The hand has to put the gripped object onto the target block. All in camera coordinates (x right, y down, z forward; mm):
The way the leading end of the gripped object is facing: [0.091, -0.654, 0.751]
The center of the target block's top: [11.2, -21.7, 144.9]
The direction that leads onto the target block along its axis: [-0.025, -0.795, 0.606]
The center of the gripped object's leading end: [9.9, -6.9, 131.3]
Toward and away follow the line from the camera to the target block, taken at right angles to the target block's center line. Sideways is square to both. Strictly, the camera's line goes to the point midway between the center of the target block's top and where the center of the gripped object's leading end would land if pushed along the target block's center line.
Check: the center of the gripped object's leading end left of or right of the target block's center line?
left
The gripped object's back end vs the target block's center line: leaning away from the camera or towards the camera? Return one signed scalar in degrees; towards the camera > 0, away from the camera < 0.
12
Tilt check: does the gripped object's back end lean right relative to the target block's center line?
no
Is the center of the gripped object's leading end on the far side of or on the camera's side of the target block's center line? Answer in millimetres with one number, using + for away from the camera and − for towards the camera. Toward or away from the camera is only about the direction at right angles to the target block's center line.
-2.1
